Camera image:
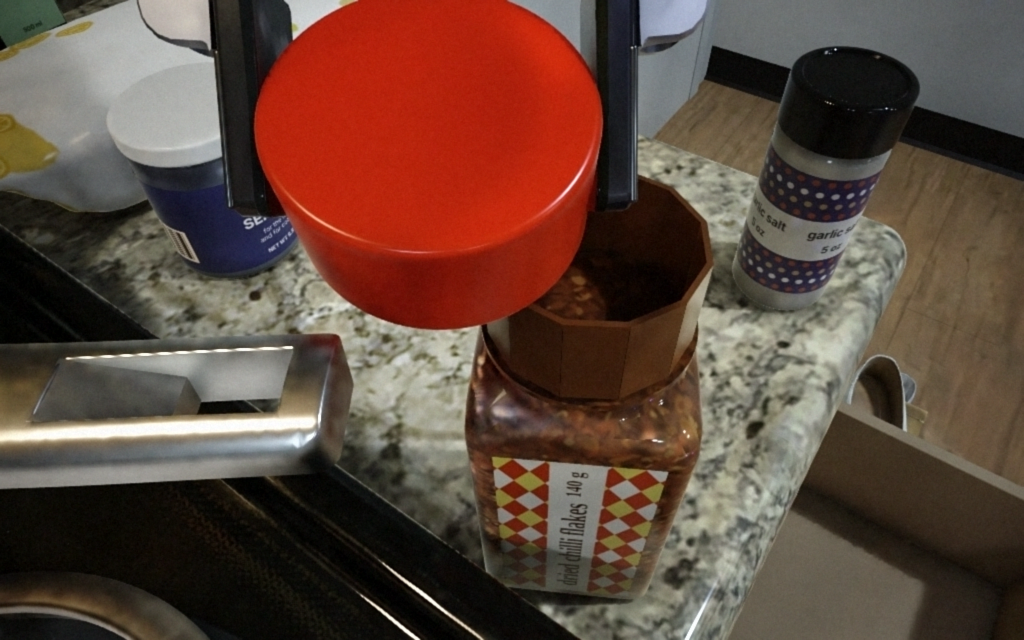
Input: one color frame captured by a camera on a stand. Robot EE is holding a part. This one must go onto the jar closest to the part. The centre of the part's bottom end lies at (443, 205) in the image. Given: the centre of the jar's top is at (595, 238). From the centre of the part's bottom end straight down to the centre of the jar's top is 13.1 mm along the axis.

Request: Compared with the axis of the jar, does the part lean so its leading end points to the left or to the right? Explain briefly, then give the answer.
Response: Leading end at (443, 205)
20 mm back along its center line: (433, 140)
If it were straight, that would be at (431, 117)
The difference has a component of 3.6 px to the right
At about 5.86 px/mm, that's 3.6 / 5.86 = 0.6 mm
Its top leans asin(0.6 / 20) = 2° that way, so its leading end points to the left
Final answer: Left

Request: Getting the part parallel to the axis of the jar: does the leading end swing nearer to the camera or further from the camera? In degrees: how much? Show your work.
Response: Leading end at (443, 205)
20 mm back along its center line: (433, 140)
If it were straight, that would be at (431, 117)
The difference has a component of 19.6 px nearer to the camera
At about 3.52 px/mm, that's 19.6 / 3.52 = 5.6 mm
Its top leans asin(5.6 / 20) = 16° that way, so its leading end points further from the camera
Final answer: 16° nearer

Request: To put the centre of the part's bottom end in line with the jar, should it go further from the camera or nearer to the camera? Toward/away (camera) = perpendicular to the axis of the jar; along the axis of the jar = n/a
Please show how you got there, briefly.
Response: Leading end at (443, 205), jar at (595, 238)
Gap along the axis ≈ 13.1 mm
Pushed straight on, it lands at (450, 253)
Its miss has a component of 11.4 px nearer to the camera
Scale that way ≈ 3.34 px/mm
Offset = 11.4 / 3.34 = 3.4 mm
Final answer: Further

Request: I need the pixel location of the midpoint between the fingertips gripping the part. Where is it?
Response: (439, 230)

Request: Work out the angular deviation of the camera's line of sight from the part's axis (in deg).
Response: 33

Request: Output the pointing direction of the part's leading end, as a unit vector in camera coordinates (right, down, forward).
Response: [-0.01, 0.40, 0.92]

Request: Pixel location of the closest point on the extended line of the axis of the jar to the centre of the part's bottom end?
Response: (600, 190)

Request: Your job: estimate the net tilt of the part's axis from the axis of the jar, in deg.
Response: 16
